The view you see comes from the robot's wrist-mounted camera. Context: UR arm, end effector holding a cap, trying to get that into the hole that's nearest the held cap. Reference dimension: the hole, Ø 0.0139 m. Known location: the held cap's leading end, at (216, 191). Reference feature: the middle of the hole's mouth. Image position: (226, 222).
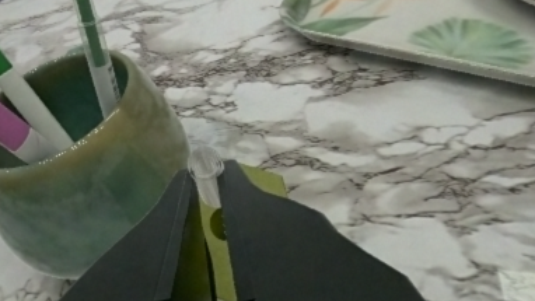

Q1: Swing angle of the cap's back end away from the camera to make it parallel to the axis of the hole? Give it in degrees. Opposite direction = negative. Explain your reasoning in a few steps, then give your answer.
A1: If it were straight, the cap would be seen about 24° from end-on
It's seen about 11° from end-on
Its back end leans 24 - 11 = 13° towards the camera, so its leading end points away from the camera
So: +13
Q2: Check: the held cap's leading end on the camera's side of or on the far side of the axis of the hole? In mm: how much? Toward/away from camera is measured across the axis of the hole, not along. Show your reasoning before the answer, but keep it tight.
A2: Leading end at (216, 191), hole at (226, 222)
Gap along the axis ≈ 33.8 mm
Pushed straight in, it lands at (227, 227)
Its miss has a component of 4.4 px towards the camera
Scale that way ≈ 2.56 px/mm
Offset = 4.4 / 2.56 = 1.7 mm
So: 1.7 mm to the camera's side
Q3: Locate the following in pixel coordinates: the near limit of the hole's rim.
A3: (232, 240)
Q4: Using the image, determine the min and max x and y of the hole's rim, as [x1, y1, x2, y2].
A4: [209, 205, 244, 241]
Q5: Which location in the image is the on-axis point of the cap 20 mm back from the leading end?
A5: (211, 179)
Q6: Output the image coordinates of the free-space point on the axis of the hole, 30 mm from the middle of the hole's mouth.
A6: (217, 191)
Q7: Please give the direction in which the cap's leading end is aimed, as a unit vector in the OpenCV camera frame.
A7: [0.09, 0.47, 0.88]
